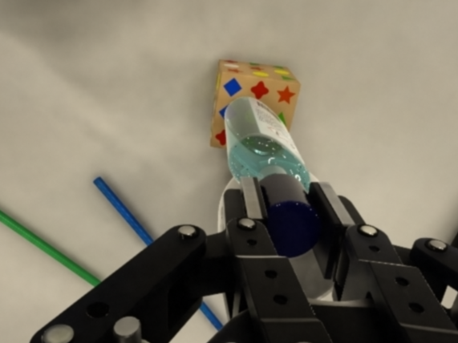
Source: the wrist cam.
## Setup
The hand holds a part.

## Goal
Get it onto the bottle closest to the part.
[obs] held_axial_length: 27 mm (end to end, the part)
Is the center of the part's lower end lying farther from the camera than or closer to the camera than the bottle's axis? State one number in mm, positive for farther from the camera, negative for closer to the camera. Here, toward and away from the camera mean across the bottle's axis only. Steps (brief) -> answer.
Leading end at [277, 199], bottle at [272, 179]
Gap along the axis ≈ 32.3 mm
Pushed straight on, it lands at [268, 169]
Its miss has a component of 11.1 px closer to the camera
Scale that way ≈ 1.83 px/mm
Offset = 11.1 / 1.83 = 6.1 mm
Final answer: -6.1

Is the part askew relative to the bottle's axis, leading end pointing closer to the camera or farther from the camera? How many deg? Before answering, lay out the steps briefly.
Leading end at [277, 199]
20 mm back along its center line: [285, 222]
If it were straight, that would be at [285, 223]
The difference has a component of 0.1 px closer to the camera
At about 2.25 px/mm, that's 0.1 / 2.25 = 0.0 mm
Its back end leans asin(0.0 / 20) = 0° that way
Final answer: 0°

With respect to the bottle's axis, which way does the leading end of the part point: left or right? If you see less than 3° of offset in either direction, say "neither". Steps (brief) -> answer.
Leading end at [277, 199]
20 mm back along its center line: [285, 222]
If it were straight, that would be at [285, 223]
The difference has a component of 0.7 px right
At about 2.68 px/mm, that's 0.7 / 2.68 = 0.3 mm
Its back end leans asin(0.3 / 20) = 1° that way, so its leading end points left
Final answer: neither

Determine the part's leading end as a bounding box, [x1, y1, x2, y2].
[249, 173, 306, 223]

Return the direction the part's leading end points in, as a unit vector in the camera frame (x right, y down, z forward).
[0.00, -0.45, 0.89]

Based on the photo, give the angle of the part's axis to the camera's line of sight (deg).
28

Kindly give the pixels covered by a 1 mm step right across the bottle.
2.0

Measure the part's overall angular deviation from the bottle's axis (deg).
1
